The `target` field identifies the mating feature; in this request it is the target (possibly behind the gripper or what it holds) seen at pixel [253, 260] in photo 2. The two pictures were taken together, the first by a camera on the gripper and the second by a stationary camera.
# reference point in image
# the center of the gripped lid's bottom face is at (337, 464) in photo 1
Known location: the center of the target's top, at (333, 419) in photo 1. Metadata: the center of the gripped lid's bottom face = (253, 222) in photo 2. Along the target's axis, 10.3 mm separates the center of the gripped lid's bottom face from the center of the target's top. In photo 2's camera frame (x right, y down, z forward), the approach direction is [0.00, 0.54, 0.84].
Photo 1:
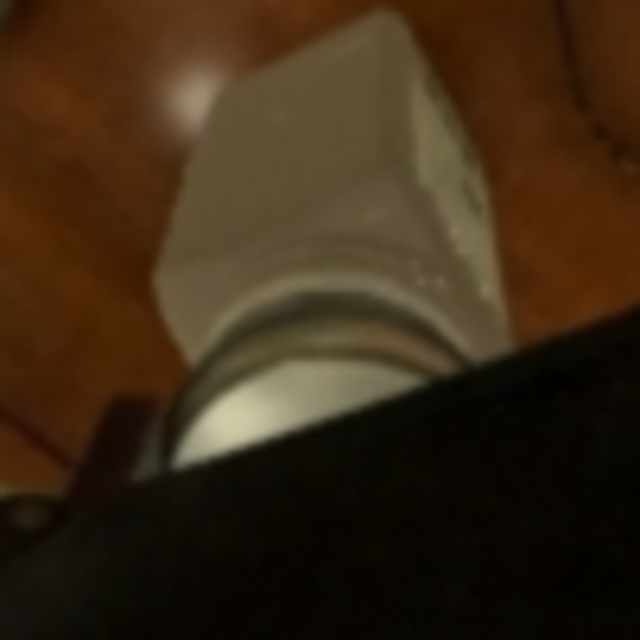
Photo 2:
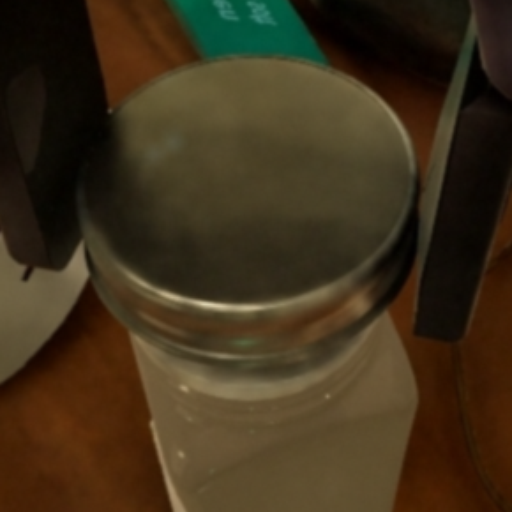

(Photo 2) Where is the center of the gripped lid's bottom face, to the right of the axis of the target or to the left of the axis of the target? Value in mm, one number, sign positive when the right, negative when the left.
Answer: +0.5

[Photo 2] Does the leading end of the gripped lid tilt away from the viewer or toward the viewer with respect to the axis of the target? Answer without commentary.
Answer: toward

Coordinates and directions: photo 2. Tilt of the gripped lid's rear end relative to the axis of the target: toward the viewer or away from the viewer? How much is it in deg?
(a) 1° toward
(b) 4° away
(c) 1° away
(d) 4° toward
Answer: b
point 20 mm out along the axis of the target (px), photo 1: (331, 507)
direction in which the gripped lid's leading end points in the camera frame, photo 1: [-0.01, -0.20, 0.98]
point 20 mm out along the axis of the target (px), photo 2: (244, 176)
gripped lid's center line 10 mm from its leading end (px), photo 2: (248, 173)
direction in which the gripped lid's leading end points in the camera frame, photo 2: [0.00, 0.59, 0.81]
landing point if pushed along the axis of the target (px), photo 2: (257, 262)
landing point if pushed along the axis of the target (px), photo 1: (338, 421)
